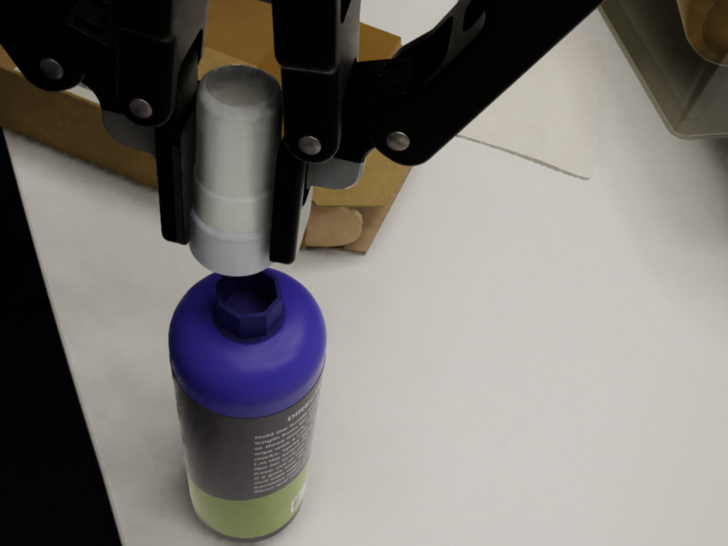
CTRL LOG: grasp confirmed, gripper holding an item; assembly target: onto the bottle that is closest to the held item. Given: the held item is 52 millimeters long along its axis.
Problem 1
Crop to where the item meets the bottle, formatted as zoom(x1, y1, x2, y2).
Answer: zoom(100, 0, 480, 380)
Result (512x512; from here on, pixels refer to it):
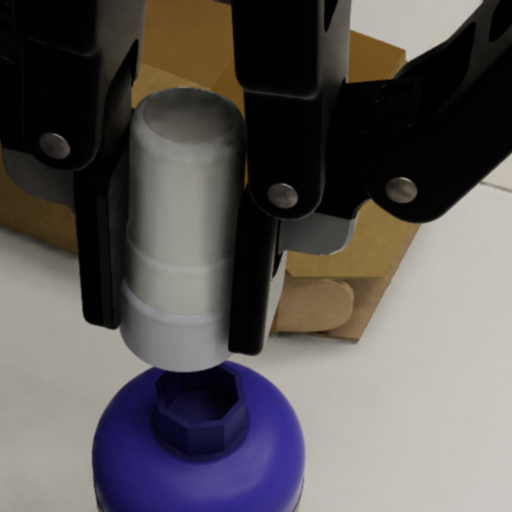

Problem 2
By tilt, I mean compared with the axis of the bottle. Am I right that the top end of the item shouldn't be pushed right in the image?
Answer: Yes

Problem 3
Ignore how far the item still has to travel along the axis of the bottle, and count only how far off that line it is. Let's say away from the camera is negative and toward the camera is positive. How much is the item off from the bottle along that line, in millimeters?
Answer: -1.5 mm

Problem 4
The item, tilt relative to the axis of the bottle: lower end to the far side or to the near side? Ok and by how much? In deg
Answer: Near side, 4.2°
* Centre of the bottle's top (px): (200,391)
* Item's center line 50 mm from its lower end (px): (189,121)
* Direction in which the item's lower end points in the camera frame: [-0.14, 0.65, 0.75]
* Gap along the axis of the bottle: 20.6 mm
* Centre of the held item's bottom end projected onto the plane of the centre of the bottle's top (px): (184,385)
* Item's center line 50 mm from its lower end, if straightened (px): (180,135)
